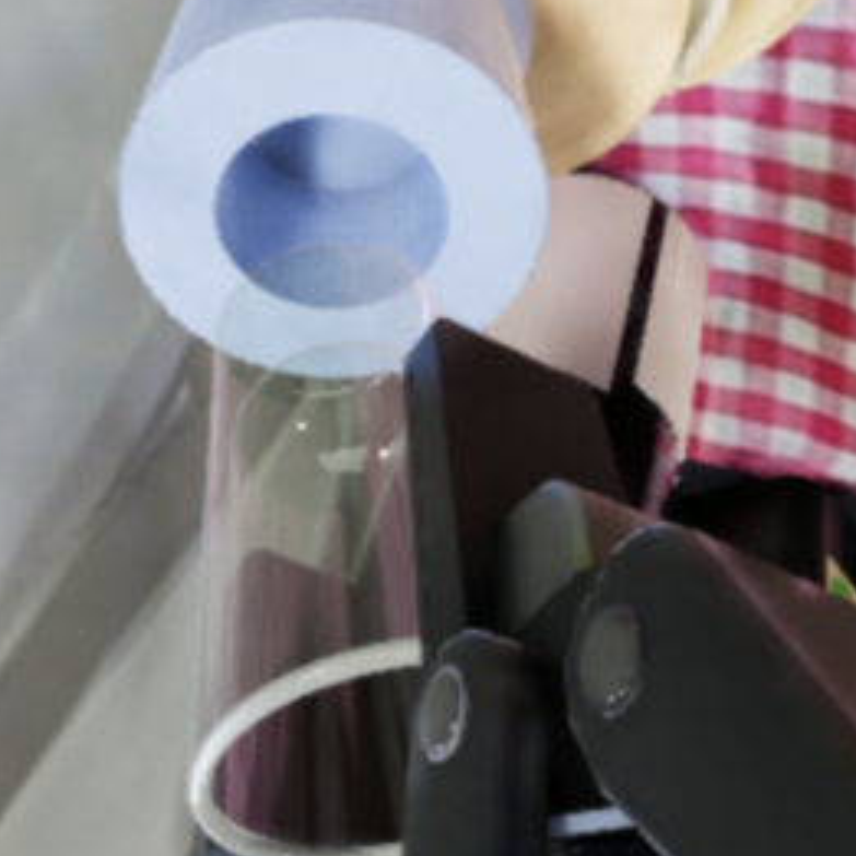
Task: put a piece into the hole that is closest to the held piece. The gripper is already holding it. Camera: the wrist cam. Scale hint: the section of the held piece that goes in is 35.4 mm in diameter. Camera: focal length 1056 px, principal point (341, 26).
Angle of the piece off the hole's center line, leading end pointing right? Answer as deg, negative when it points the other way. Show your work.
Leading end at (326, 319)
50 mm back along its center line: (391, 703)
If it were straight, that would be at (304, 679)
The difference has a component of 89.9 px right
At about 10.45 px/mm, that's 89.9 / 10.45 = 8.6 mm
Its back end leans asin(8.6 / 50) = 10° that way, so its leading end points left
=> -10
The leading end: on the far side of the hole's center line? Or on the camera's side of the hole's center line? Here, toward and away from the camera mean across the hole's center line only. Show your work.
Leading end at (326, 319), hole at (331, 216)
Gap along the axis ≈ 20.2 mm
Pushed straight in, it lands at (331, 230)
Its miss has a component of 14.1 px away from the camera
Scale that way ≈ 5.34 px/mm
Offset = 14.1 / 5.34 = 2.6 mm
=> Far side
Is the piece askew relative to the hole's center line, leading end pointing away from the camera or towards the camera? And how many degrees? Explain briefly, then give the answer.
If it were straight, the piece would be seen about 41° from end-on
It's seen about 47° from end-on
Its back end leans 47 - 41 = 6° away from the camera, so its leading end points towards the camera
=> 6 deg towards
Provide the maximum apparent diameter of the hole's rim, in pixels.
236
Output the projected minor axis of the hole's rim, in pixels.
194
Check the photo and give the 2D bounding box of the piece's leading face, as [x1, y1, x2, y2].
[216, 236, 433, 394]
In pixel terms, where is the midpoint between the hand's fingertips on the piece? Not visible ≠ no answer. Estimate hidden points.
(398, 480)
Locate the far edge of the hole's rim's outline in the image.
(325, 309)
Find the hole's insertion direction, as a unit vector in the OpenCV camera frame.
[0.03, -0.43, 0.90]
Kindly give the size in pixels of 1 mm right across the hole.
6.5
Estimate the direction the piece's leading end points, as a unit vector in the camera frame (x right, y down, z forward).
[-0.14, -0.51, 0.85]
